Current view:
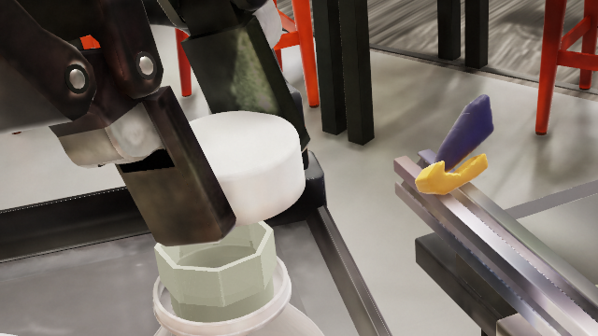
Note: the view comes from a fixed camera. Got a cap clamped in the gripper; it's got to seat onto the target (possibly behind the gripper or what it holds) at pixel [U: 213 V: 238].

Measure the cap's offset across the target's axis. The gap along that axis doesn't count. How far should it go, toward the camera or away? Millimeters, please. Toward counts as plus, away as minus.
+7.0 mm
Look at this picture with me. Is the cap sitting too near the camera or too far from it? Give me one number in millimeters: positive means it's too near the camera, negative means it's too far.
-7.0 mm
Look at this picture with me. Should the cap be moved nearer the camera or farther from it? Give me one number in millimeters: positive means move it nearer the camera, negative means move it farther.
+7.0 mm
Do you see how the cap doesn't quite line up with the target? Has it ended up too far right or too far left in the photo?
It's ended up too far right.
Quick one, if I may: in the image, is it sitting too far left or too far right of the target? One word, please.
right
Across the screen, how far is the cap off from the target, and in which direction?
7.2 mm to the right
